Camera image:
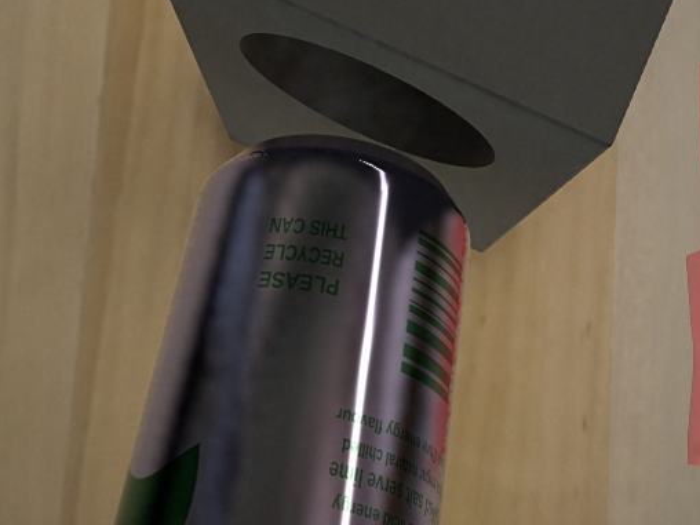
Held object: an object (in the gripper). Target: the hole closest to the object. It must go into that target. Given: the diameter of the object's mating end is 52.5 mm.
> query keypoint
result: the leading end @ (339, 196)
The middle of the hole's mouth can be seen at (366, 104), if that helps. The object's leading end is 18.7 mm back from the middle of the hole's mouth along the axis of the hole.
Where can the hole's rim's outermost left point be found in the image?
(239, 44)
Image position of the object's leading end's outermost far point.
(324, 248)
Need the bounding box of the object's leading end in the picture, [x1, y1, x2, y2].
[224, 130, 455, 252]
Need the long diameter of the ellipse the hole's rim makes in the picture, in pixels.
281
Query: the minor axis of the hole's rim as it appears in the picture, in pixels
67
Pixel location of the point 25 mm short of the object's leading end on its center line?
(317, 313)
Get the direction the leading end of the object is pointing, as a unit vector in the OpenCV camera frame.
[0.13, -0.85, 0.51]
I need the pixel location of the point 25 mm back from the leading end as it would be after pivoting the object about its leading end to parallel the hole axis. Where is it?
(284, 314)
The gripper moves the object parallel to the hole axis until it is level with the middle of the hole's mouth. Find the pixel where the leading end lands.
(378, 111)
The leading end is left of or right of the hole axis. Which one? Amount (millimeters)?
3 mm right
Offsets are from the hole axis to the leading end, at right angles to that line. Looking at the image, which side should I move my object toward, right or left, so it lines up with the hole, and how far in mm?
Left, 3 mm
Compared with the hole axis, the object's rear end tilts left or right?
right
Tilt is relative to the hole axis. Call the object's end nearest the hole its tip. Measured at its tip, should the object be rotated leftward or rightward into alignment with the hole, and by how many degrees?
Rightward, 12°
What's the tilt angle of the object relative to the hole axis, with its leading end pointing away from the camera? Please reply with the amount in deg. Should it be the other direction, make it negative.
22
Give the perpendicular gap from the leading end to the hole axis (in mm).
3
